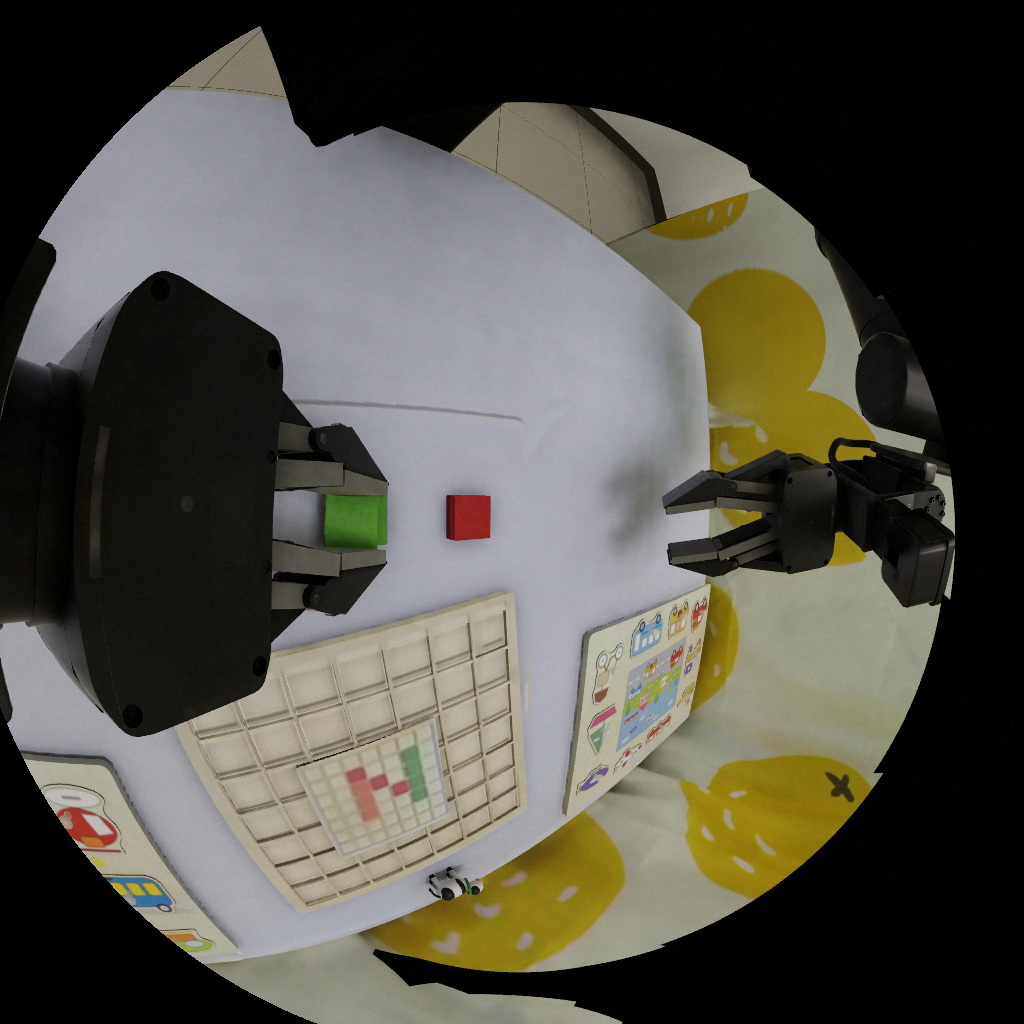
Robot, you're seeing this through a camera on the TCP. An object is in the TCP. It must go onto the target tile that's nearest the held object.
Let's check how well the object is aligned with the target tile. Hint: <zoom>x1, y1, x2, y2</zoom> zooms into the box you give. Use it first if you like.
<zoom>280, 440, 420, 580</zoom>
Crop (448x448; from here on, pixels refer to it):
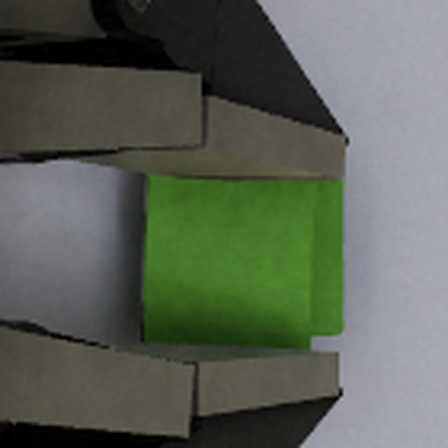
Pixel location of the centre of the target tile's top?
(268, 256)
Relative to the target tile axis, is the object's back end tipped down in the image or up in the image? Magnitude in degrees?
Up, 3.1°
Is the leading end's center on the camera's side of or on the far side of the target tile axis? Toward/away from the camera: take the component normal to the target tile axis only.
Camera's side
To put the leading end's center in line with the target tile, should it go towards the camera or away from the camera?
Away
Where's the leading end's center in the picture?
(226, 262)
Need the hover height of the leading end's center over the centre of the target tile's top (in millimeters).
6 mm
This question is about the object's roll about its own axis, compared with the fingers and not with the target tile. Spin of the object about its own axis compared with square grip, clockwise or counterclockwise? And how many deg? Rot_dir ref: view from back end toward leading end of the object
0.0°
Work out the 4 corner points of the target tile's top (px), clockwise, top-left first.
(189, 172), (345, 172), (345, 335), (190, 344)
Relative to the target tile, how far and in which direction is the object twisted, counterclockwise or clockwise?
It's twisted 3.5° clockwise.
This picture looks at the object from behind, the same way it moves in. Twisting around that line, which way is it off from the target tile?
Clockwise.
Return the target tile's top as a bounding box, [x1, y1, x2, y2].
[189, 172, 345, 344]
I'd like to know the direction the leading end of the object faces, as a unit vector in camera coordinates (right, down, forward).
[-0.56, 0.04, 0.83]
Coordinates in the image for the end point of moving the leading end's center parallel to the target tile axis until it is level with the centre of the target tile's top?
(216, 260)
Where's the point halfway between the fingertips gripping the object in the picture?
(255, 263)
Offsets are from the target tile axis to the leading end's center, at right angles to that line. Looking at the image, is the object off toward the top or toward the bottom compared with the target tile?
It's off toward the bottom of the image.
